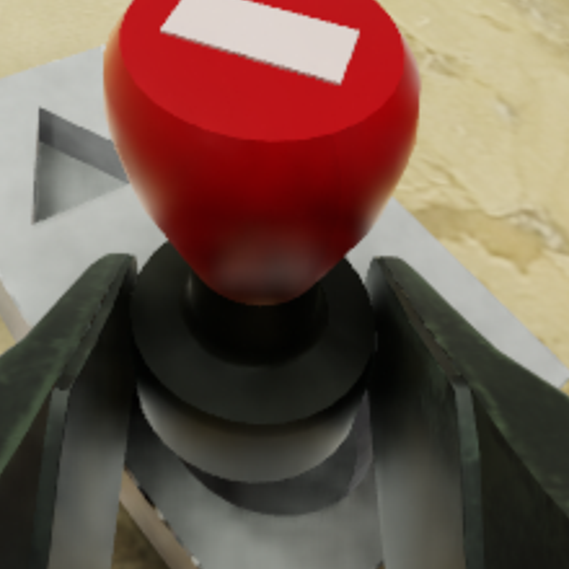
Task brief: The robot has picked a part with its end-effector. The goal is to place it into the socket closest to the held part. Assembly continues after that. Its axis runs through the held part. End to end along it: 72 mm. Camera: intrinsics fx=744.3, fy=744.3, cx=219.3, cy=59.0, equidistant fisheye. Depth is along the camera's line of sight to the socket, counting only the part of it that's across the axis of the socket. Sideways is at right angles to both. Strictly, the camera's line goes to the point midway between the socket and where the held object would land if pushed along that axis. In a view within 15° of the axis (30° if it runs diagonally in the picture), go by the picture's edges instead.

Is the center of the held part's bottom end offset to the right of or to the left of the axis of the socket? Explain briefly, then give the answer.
Leading end at (247, 379), socket at (271, 408)
Gap along the axis ≈ 4.9 mm
Pushed straight in, it lands at (241, 391)
Its miss has a component of 34.4 px to the left
Scale that way ≈ 5.71 px/mm
Offset = 34.4 / 5.71 = 6.0 mm
So: left
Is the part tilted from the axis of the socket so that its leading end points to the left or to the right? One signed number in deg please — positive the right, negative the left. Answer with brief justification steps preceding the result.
Leading end at (247, 379)
50 mm back along its center line: (245, 185)
If it were straight, that would be at (333, 198)
The difference has a component of 83.2 px to the left
At about 8.47 px/mm, that's 83.2 / 8.47 = 9.8 mm
Its top leans asin(9.8 / 50) = 11° that way, so its leading end points to the right
So: 11
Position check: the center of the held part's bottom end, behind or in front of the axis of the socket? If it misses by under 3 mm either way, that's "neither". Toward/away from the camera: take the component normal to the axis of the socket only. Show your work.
Leading end at (247, 379), socket at (271, 408)
Gap along the axis ≈ 4.9 mm
Pushed straight in, it lands at (241, 391)
Its miss has a component of 1.2 px away from the viewer
Scale that way ≈ 5.03 px/mm
Offset = 1.2 / 5.03 = 0.2 mm
So: neither
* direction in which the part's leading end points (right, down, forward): [0.03, 0.78, 0.62]
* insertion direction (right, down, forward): [-0.18, 0.75, 0.63]
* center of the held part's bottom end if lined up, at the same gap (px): (277, 396)
